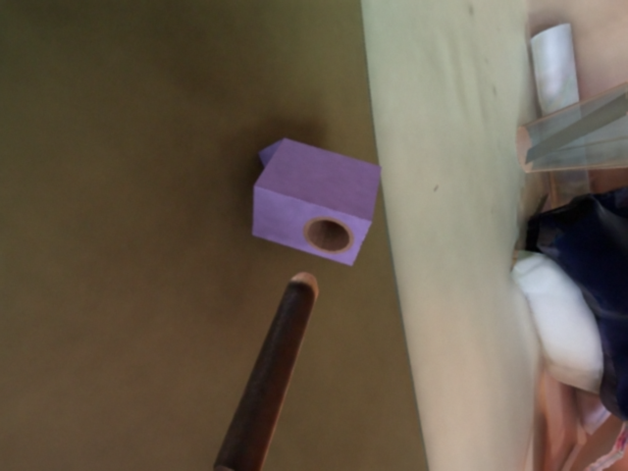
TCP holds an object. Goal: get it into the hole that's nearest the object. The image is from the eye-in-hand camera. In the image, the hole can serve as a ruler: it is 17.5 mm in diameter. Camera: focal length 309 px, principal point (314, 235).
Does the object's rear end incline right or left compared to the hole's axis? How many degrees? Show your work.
Leading end at (306, 278)
50 mm back along its center line: (251, 427)
If it were straight, that would be at (256, 429)
The difference has a component of 4.5 px left
At about 3.8 px/mm, that's 4.5 / 3.8 = 1.2 mm
Its rear end leans asin(1.2 / 50) = 1° that way, so its leading end points right
Final answer: 1° left

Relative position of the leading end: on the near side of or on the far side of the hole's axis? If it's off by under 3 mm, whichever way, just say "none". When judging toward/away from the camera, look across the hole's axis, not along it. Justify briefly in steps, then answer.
Leading end at (306, 278), hole at (328, 236)
Gap along the axis ≈ 18.9 mm
Pushed straight in, it lands at (318, 242)
Its miss has a component of 8.7 px to the far side
Scale that way ≈ 1.65 px/mm
Offset = 8.7 / 1.65 = 5.3 mm
Final answer: far side
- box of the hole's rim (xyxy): [307, 219, 349, 251]
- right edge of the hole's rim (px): (349, 242)
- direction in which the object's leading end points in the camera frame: [0.27, -0.69, 0.67]
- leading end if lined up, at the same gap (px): (316, 273)
